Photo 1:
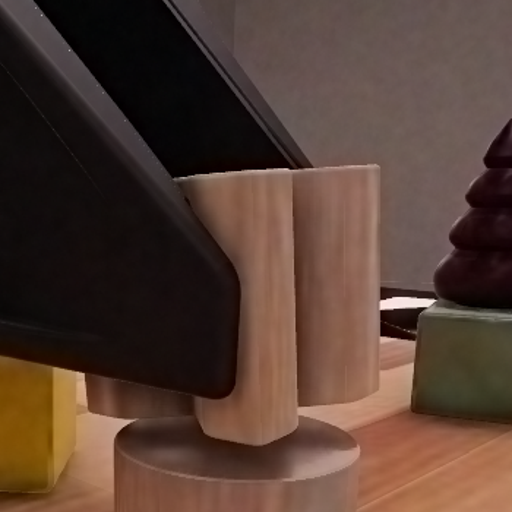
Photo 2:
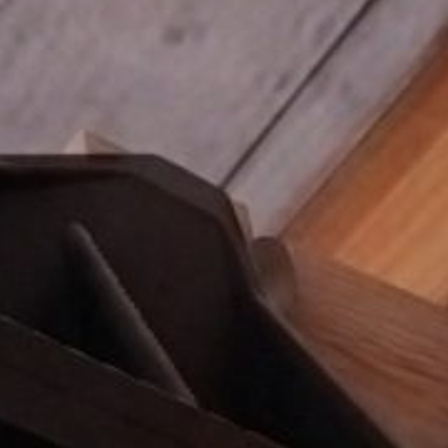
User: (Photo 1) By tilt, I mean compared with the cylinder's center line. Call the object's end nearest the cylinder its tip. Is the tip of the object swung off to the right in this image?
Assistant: Yes.
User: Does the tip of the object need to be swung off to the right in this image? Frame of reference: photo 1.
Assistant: No.
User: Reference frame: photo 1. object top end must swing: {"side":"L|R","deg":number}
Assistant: {"side":"R","deg":4.4}
